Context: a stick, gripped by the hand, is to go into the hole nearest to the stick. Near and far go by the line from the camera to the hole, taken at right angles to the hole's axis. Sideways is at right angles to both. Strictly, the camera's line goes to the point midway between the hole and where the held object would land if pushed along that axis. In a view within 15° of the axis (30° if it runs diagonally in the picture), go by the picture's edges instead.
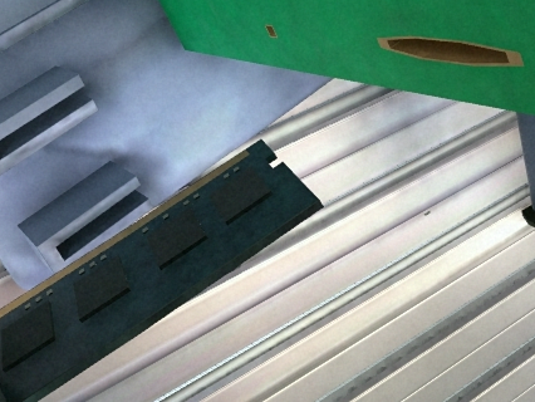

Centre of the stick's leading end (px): [289, 169]
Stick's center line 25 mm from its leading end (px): [169, 248]
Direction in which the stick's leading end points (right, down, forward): [0.83, -0.54, 0.11]
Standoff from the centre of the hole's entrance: 38 mm
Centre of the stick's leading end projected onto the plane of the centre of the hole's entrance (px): [437, 55]

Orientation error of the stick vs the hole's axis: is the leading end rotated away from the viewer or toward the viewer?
Toward

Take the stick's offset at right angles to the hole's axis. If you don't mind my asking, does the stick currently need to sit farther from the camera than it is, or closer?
closer
